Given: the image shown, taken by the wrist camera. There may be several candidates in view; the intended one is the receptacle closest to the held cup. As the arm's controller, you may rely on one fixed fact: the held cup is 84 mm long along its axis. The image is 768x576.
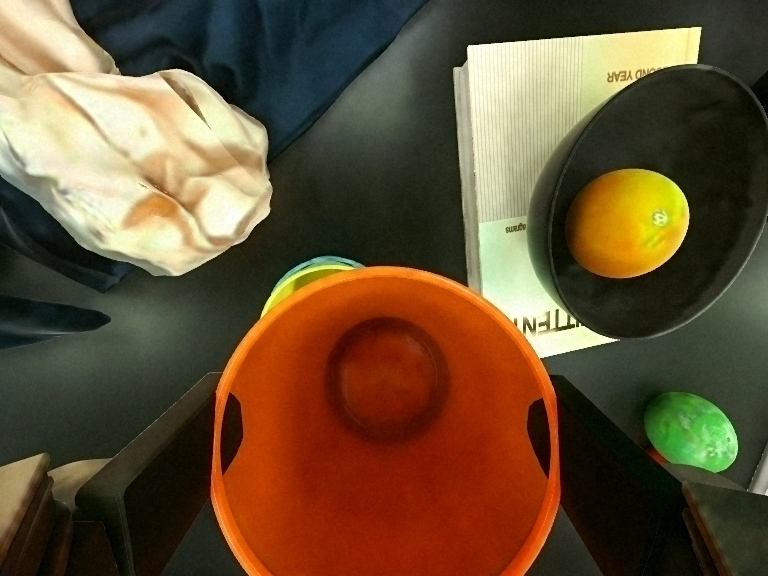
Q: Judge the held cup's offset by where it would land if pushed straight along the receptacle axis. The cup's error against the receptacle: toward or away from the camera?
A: Away
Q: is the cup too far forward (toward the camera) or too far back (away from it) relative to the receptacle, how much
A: too far back, 14.6 mm
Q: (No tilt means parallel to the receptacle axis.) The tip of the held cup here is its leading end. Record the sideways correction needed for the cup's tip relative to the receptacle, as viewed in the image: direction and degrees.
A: Left, 7°
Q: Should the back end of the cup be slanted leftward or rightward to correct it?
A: It should be slanted rightward.
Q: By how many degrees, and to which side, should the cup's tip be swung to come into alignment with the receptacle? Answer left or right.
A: 7 degrees, left
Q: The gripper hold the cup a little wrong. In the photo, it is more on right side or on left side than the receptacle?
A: Right side
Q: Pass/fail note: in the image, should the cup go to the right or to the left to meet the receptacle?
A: To the left
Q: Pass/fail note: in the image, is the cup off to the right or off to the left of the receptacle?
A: Off to the right
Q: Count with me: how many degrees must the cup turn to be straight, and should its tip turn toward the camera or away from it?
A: 22 degrees, toward the camera.
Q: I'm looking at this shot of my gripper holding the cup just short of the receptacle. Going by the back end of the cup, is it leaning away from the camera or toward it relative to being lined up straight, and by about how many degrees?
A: Toward the camera, 22°
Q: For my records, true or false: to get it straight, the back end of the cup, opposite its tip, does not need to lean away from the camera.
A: False
